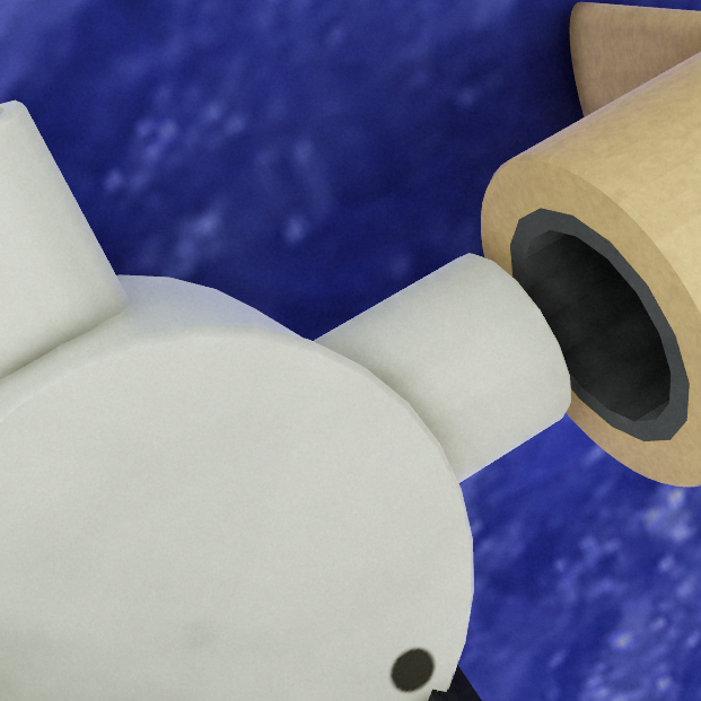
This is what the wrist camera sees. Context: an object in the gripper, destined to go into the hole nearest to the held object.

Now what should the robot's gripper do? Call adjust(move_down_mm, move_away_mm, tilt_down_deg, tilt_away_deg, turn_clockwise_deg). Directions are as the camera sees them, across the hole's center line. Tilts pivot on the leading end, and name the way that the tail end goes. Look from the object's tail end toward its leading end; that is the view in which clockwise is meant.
adjust(4.3, -14.1, 0, -2, 0)
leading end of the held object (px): x=512, y=335
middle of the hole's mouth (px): x=593, y=327
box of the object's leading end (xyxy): [455, 250, 573, 416]
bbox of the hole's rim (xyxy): [524, 229, 670, 421]
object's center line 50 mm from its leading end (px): x=180, y=534
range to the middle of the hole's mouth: 14.7 cm
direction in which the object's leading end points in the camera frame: [0.85, -0.50, 0.14]
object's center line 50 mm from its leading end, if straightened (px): x=180, y=533
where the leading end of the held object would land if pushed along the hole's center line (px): x=531, y=323
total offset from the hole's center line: 14.8 mm
